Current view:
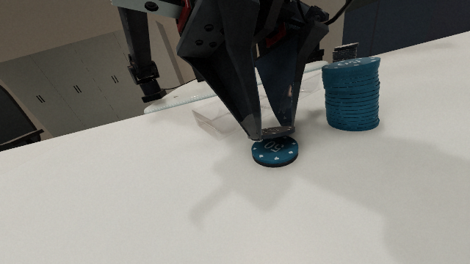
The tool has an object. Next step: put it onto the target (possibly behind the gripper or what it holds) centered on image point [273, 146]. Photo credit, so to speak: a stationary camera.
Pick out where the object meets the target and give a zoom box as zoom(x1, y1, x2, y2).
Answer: zoom(220, 90, 320, 190)
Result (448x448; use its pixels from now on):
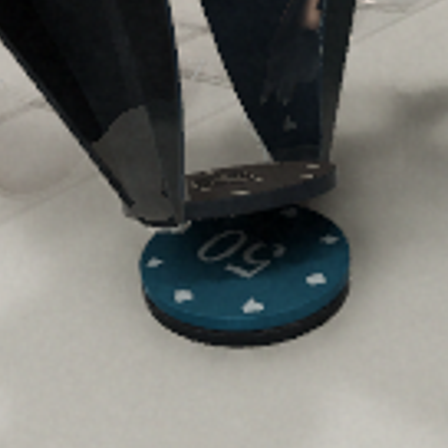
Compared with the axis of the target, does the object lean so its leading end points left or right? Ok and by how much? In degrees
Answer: right, 1 degree
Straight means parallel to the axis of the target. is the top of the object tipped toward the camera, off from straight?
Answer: no
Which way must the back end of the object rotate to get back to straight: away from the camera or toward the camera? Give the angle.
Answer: Toward the camera, 20°
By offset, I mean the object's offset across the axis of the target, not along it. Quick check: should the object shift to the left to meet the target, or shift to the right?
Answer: It should shift to the right.
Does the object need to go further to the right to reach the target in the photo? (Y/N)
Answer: Y
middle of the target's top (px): (239, 251)
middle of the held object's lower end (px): (226, 196)
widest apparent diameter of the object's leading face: 218 px
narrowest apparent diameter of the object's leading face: 35 px
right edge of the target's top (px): (348, 239)
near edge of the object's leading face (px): (227, 216)
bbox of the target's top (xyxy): [140, 198, 349, 317]
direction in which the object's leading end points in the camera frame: [0.18, 0.98, 0.11]
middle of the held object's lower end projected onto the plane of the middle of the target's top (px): (233, 247)
